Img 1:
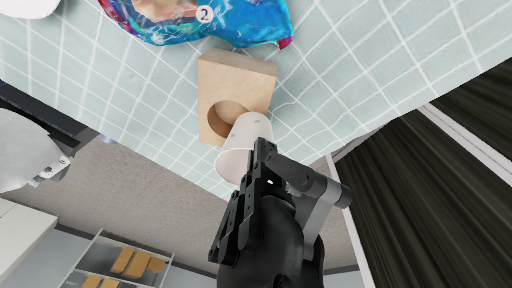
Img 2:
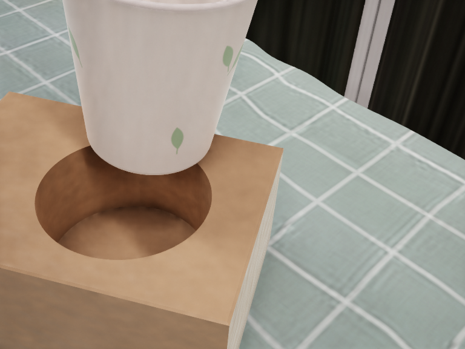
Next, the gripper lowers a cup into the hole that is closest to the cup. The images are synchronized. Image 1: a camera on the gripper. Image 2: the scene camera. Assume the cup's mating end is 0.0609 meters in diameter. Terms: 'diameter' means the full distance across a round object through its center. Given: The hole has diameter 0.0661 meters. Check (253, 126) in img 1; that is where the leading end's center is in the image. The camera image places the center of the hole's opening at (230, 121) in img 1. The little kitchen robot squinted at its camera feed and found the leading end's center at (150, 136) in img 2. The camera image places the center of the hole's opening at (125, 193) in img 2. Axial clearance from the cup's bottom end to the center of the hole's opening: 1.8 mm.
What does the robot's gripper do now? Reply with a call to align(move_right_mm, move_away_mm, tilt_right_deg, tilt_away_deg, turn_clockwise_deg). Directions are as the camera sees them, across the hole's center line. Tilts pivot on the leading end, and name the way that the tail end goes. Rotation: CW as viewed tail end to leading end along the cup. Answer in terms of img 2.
align(-10.9, -31.9, -4, 1, 0)
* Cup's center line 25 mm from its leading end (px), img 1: (251, 138)
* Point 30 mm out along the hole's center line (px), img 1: (225, 134)
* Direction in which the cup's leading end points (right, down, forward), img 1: [0.09, -0.71, 0.70]
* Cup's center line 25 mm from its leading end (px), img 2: (153, 87)
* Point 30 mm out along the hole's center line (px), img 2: (120, 130)
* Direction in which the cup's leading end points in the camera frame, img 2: [-0.14, 0.74, 0.65]
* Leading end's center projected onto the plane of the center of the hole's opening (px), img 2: (150, 140)
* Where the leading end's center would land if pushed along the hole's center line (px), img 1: (253, 125)
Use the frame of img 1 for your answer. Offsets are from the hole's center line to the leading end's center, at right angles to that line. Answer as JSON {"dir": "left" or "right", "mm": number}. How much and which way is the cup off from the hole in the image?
{"dir": "right", "mm": 33}
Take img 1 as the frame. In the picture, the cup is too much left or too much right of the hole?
Too much right
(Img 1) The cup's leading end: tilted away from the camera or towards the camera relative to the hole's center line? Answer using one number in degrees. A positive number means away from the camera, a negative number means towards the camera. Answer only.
-4
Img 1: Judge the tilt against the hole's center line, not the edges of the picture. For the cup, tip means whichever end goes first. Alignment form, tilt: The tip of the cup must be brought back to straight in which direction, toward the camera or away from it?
The tip must be brought back 4° away from the camera.
